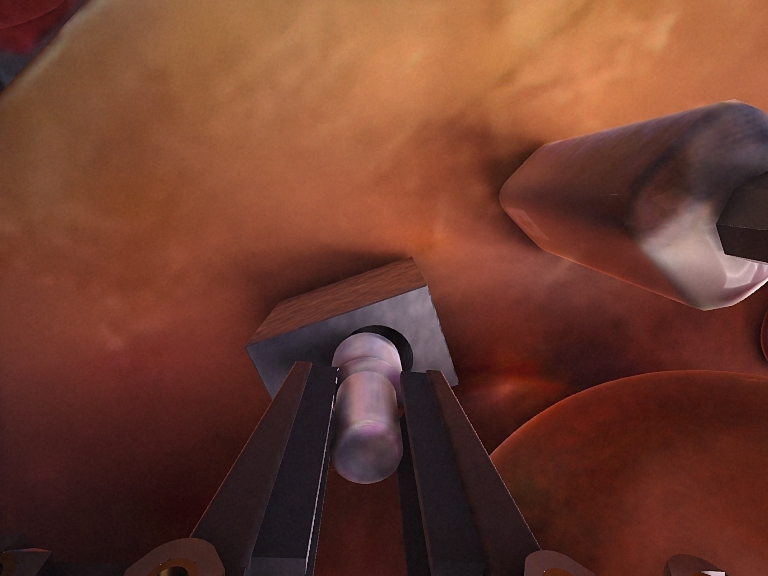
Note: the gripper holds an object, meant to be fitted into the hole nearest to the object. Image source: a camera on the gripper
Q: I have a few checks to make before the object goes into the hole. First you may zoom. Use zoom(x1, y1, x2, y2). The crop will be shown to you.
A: zoom(280, 280, 480, 480)
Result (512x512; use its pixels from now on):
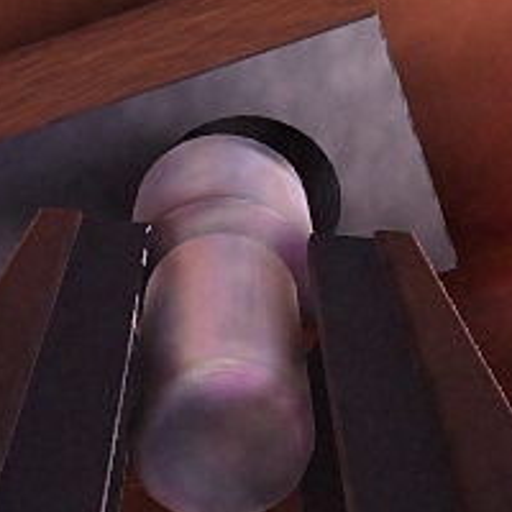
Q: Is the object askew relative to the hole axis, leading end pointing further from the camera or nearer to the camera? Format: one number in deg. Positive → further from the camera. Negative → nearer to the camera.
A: 1
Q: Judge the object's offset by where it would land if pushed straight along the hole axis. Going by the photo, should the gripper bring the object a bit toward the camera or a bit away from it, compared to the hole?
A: A bit toward the camera, 0.7 mm.
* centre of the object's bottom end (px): [221, 210]
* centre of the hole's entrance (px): [245, 204]
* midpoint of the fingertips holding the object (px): [221, 320]
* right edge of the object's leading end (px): [306, 210]
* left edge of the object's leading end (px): [135, 211]
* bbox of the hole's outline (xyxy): [148, 115, 341, 288]
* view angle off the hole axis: 28 deg
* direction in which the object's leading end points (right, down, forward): [-0.05, -0.27, 0.96]
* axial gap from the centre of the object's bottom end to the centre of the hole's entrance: 0.4 mm
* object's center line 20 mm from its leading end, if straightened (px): [218, 292]
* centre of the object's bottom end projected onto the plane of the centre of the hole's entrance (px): [221, 209]
